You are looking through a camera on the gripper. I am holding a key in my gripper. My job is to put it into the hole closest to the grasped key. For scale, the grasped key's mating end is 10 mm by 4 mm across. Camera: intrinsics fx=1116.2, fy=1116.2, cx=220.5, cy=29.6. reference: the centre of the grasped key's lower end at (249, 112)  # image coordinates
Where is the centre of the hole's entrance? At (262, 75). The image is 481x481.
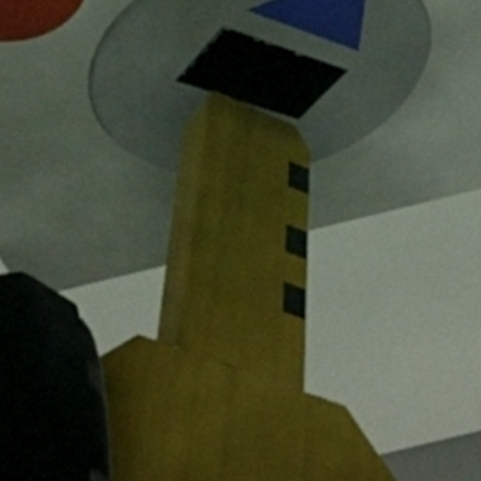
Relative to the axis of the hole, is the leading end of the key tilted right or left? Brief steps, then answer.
Leading end at (249, 112)
20 mm back along its center line: (232, 330)
If it were straight, that would be at (298, 331)
The difference has a component of 63.3 px left
At about 14.16 px/mm, that's 63.3 / 14.16 = 4.5 mm
Its back end leans asin(4.5 / 20) = 13° that way, so its leading end points right
Answer: Right
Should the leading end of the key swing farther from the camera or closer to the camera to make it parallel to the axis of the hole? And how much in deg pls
Closer, 4 degrees
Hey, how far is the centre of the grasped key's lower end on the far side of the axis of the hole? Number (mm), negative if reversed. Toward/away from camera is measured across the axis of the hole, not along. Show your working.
Leading end at (249, 112), hole at (262, 75)
Gap along the axis ≈ 4.4 mm
Pushed straight in, it lands at (240, 73)
Its miss has a component of 6.7 px closer to the camera
Scale that way ≈ 7.48 px/mm
Offset = 6.7 / 7.48 = 0.9 mm
Answer: -0.9
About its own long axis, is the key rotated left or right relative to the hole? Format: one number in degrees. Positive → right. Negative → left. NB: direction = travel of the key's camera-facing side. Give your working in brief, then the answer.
Across its leading end, its midline runs from (201, 92) to (295, 132)
Matched to the hole, that would run from (204, 90) to (293, 134)
So it's rolled about 5° left
Answer: -5
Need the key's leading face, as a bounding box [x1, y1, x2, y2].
[193, 82, 305, 141]
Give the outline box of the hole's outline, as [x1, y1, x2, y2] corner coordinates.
[185, 33, 337, 113]
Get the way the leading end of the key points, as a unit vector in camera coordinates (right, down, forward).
[0.08, -0.71, 0.70]
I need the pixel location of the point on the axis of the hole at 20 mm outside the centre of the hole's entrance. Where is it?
(312, 277)
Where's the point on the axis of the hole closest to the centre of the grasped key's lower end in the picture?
(272, 114)
